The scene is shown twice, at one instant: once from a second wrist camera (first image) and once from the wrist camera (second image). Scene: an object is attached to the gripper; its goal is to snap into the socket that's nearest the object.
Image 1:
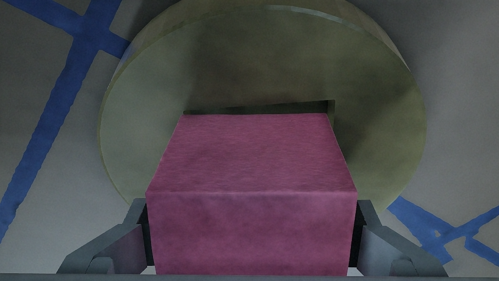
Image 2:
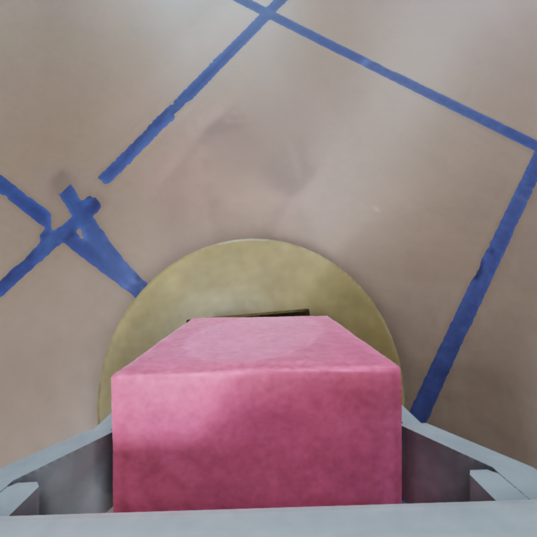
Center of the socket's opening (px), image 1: (261, 161)
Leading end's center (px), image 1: (252, 176)
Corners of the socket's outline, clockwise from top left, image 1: (180, 109), (335, 99), (327, 203), (203, 210)
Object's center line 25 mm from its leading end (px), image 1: (252, 211)
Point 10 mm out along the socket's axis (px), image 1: (262, 177)
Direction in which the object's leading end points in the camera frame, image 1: [0.01, -0.44, 0.90]
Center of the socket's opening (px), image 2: (251, 380)
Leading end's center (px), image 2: (260, 384)
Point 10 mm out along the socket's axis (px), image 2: (250, 384)
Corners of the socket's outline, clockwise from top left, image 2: (185, 319), (308, 308), (326, 449), (185, 464)
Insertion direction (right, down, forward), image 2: [-0.01, 0.26, 0.97]
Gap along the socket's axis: 9.7 mm
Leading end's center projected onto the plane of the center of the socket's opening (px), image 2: (260, 381)
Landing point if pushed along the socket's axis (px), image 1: (252, 161)
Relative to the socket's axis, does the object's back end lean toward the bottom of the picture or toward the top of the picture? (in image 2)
Down
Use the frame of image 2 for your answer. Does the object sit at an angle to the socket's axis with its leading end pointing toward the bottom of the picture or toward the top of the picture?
Up
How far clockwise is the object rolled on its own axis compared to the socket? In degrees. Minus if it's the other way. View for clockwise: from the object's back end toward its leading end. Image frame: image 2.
4
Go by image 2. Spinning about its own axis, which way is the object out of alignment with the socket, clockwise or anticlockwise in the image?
It's out clockwise.
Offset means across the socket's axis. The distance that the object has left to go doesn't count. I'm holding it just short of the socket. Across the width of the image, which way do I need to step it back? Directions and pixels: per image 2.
To the left.
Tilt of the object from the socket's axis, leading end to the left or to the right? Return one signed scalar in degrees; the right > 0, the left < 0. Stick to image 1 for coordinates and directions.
0
